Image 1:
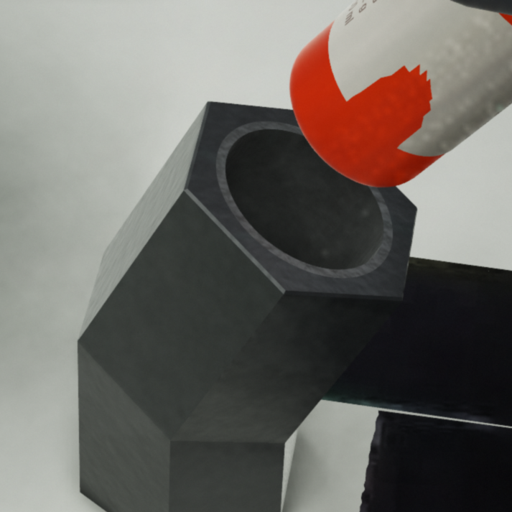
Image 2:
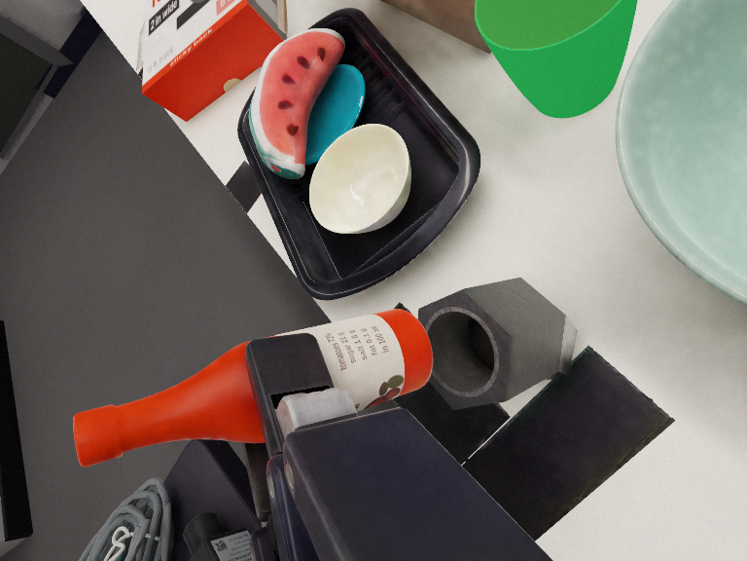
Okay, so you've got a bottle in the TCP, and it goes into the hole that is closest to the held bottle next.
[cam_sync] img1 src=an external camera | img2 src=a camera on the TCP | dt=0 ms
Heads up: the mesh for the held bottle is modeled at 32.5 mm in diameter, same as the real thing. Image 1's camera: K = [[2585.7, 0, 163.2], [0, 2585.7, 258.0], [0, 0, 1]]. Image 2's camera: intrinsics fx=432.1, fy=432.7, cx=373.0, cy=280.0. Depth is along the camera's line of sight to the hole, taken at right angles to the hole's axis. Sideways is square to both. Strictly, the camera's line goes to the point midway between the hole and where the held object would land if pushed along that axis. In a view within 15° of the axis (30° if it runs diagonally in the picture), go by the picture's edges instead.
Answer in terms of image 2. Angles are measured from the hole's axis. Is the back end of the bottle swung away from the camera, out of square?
Yes
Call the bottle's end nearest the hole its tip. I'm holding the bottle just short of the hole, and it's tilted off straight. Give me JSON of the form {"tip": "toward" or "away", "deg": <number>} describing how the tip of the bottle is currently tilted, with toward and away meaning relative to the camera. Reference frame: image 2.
{"tip": "toward", "deg": 11}
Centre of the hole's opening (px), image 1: (305, 198)
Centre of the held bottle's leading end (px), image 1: (350, 119)
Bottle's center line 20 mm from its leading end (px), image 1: (415, 65)
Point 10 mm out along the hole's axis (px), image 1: (329, 165)
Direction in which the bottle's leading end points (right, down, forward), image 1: [-0.55, 0.46, 0.70]
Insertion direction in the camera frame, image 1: [-0.44, 0.62, 0.65]
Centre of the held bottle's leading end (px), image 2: (410, 347)
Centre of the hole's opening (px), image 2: (458, 351)
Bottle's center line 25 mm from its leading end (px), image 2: (355, 362)
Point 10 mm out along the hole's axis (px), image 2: (443, 357)
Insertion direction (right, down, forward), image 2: [0.73, -0.11, 0.68]
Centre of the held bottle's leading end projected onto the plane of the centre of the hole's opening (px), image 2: (452, 334)
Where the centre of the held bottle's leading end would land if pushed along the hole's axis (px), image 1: (281, 210)
